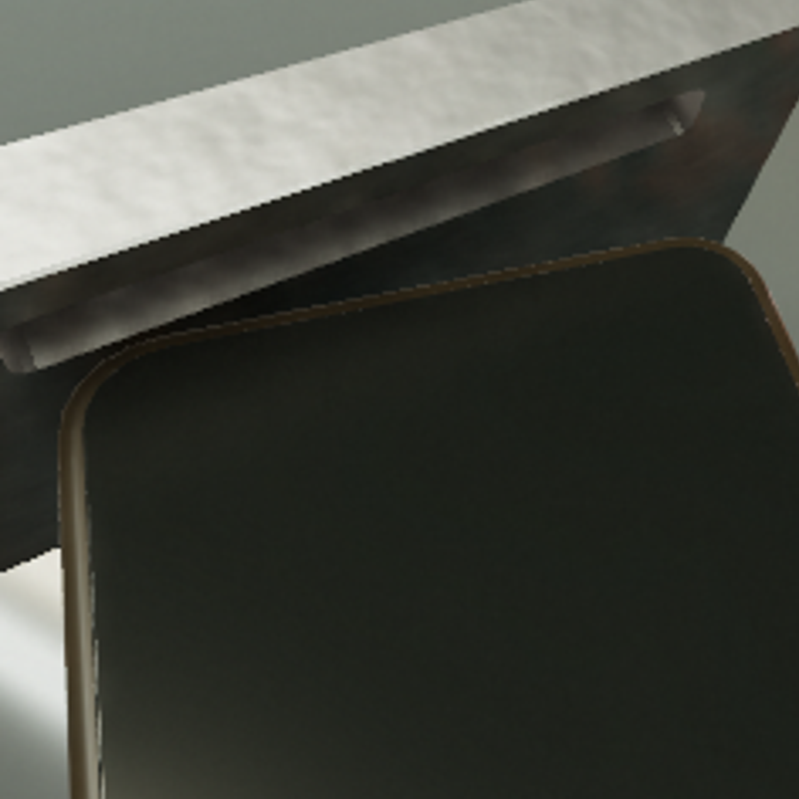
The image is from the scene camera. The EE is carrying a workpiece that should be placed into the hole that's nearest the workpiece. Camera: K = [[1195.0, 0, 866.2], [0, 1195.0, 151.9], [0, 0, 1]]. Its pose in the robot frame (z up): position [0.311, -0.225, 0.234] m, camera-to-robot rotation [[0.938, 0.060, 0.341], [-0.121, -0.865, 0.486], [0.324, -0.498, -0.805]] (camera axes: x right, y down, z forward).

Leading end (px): (439, 298)
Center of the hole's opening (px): (403, 214)
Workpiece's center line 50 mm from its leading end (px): (543, 708)
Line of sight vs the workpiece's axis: 56°
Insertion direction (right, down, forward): [-0.52, -0.80, 0.29]
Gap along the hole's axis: 6.9 mm
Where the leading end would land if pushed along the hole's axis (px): (416, 251)
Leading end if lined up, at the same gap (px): (428, 263)
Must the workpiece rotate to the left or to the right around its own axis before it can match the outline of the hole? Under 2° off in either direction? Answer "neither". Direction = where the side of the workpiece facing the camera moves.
neither
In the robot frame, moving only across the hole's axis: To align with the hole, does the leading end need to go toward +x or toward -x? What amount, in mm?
-x, 1.6 mm
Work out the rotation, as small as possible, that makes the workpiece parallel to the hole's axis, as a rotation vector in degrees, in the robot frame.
[11, 5, 12]
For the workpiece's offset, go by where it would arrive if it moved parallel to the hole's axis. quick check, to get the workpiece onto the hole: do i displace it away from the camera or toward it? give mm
toward the camera, 11.5 mm
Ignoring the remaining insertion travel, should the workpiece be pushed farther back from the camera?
No.
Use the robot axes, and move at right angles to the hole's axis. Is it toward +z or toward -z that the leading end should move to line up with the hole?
+z
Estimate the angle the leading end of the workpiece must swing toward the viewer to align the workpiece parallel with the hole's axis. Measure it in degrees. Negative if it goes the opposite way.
15
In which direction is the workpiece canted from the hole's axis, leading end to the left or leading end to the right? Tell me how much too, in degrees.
Right, 10°
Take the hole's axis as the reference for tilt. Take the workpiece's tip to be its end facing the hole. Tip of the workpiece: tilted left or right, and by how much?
Right by 10°
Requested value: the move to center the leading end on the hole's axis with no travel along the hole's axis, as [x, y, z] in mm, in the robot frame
[-1.6, -0.8, 11.4]
